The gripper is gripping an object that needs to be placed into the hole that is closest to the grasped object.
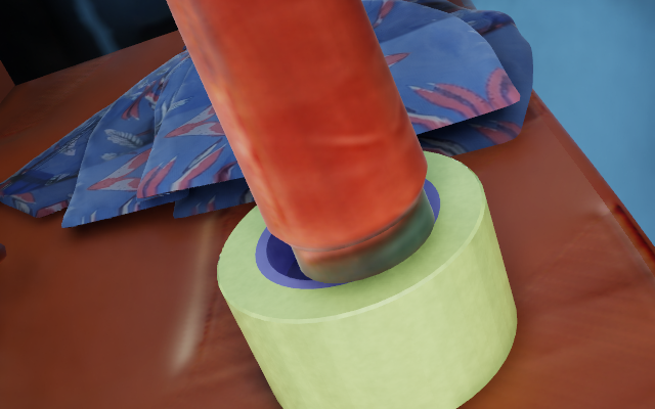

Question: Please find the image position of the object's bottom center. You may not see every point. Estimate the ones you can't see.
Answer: [365, 237]
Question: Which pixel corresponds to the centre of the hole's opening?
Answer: [345, 224]
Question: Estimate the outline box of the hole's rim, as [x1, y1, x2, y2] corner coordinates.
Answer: [266, 176, 428, 280]
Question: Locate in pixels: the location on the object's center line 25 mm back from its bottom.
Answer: [324, 139]
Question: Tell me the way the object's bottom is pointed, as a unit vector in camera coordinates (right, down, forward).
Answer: [0.36, 0.82, 0.45]
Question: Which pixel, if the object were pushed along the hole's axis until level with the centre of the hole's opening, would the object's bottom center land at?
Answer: [367, 243]
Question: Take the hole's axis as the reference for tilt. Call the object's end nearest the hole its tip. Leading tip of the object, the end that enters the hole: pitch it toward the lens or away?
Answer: Away
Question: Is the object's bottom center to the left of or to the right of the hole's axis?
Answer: right
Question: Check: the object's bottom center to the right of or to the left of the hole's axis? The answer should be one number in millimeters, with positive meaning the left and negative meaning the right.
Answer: -3.1
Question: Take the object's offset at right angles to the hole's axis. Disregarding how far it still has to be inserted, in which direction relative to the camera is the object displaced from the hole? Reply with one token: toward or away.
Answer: toward
